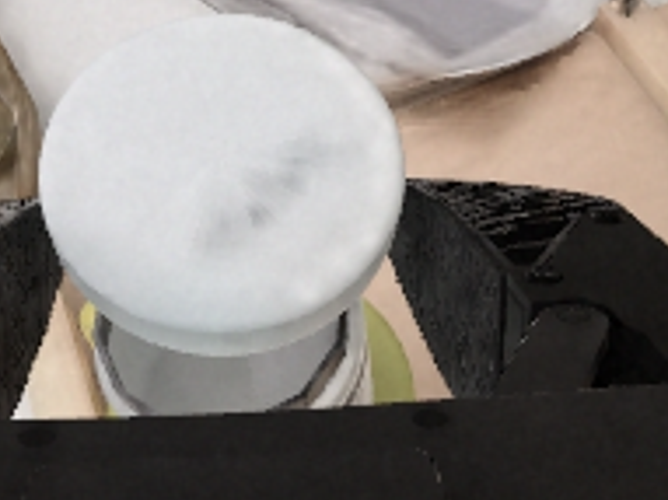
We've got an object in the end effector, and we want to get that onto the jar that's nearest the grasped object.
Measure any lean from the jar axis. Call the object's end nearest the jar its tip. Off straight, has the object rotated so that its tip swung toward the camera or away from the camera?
Away from the camera
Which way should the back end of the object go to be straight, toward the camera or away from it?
Away from the camera, by 7°.
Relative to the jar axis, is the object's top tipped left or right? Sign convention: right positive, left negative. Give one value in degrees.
7
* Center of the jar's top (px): (217, 308)
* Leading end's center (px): (222, 187)
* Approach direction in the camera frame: [0.19, 0.58, 0.79]
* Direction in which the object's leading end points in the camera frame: [0.04, 0.51, 0.86]
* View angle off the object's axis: 28°
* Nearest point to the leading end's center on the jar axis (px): (176, 206)
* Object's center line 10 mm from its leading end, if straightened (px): (211, 154)
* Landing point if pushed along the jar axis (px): (256, 293)
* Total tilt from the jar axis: 10°
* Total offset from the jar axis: 8.4 mm
